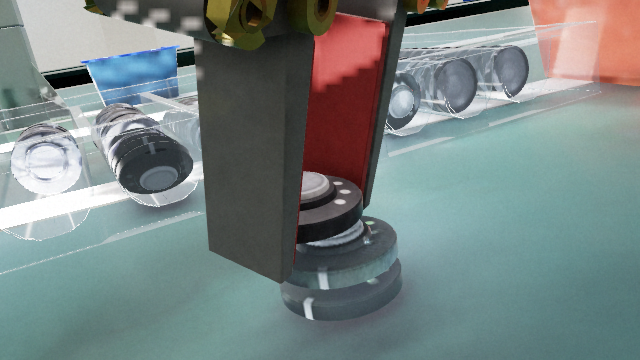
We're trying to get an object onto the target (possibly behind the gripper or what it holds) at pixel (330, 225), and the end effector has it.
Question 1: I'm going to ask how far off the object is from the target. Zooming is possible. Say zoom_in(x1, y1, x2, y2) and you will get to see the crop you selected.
zoom_in(190, 100, 420, 330)
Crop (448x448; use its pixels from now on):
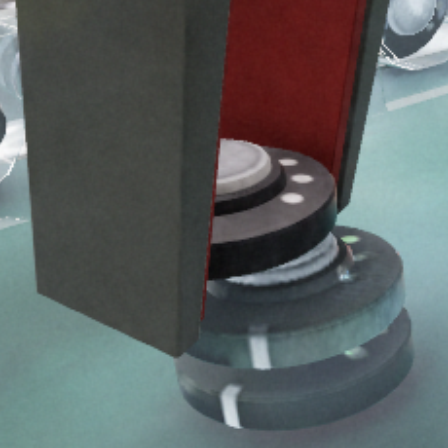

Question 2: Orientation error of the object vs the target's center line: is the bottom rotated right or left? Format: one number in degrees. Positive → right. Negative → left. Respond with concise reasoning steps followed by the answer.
Bottom at (213, 221)
10 mm back along its center line: (207, 158)
If it were straight, that would be at (202, 157)
The difference has a component of 5.0 px right
At about 7.0 px/mm, that's 5.0 / 7.0 = 0.7 mm
Its tail end leans asin(0.7 / 10) = 4° that way, so its bottom points left
So: -4

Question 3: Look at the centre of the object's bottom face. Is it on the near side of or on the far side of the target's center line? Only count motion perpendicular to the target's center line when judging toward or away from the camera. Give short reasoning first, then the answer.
Bottom at (213, 221), target at (274, 244)
Gap along the axis ≈ 4.2 mm
Pushed straight on, it lands at (218, 247)
Its miss has a component of 6.6 px to the far side
Scale that way ≈ 2.72 px/mm
Offset = 6.6 / 2.72 = 2.4 mm
So: far side

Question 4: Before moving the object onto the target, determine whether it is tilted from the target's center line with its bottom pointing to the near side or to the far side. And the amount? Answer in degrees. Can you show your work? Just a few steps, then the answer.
Bottom at (213, 221)
10 mm back along its center line: (207, 158)
If it were straight, that would be at (202, 157)
The difference has a component of 1.4 px to the near side
At about 2.15 px/mm, that's 1.4 / 2.15 = 0.7 mm
Its tail end leans asin(0.7 / 10) = 4° that way, so its bottom points to the far side
So: far side, 4°

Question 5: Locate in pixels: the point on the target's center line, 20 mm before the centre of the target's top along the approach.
(254, 113)

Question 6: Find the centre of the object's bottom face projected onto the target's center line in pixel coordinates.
(270, 218)
